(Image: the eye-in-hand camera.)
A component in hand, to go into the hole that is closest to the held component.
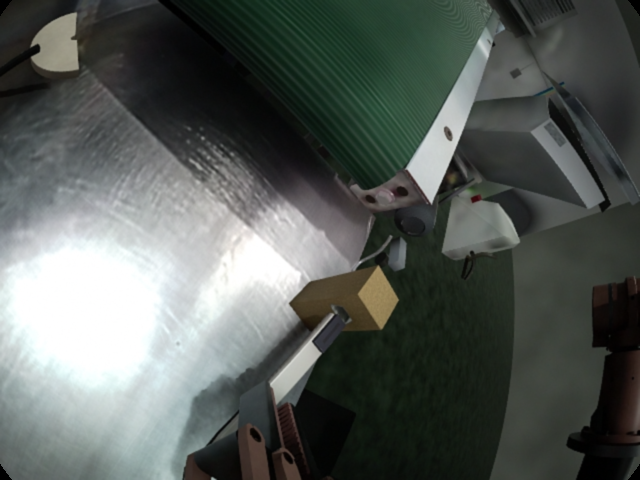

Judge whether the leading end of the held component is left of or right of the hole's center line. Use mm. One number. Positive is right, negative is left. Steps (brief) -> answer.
Leading end at (338, 319), hole at (341, 314)
Gap along the axis ≈ 5.2 mm
Pushed straight in, it lands at (341, 314)
Its miss has a component of 0.2 px right
Scale that way ≈ 1.34 px/mm
Offset = 0.2 / 1.34 = 0.1 mm
=> 0.1
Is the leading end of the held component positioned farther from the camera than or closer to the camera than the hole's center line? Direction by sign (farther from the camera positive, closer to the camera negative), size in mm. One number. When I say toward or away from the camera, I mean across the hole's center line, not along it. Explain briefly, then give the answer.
Leading end at (338, 319), hole at (341, 314)
Gap along the axis ≈ 5.2 mm
Pushed straight in, it lands at (341, 314)
Its miss has a component of 0.3 px farther from the camera
Scale that way ≈ 0.73 px/mm
Offset = 0.3 / 0.73 = 0.4 mm
=> 0.4
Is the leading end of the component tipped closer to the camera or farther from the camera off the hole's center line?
Closer
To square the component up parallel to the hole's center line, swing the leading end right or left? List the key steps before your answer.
Leading end at (338, 319)
50 mm back along its center line: (294, 370)
If it were straight, that would be at (297, 370)
The difference has a component of 2.5 px left
At about 1.55 px/mm, that's 2.5 / 1.55 = 1.6 mm
Its back end leans asin(1.6 / 50) = 2° that way, so its leading end points right
=> Left
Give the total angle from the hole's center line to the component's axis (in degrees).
4°
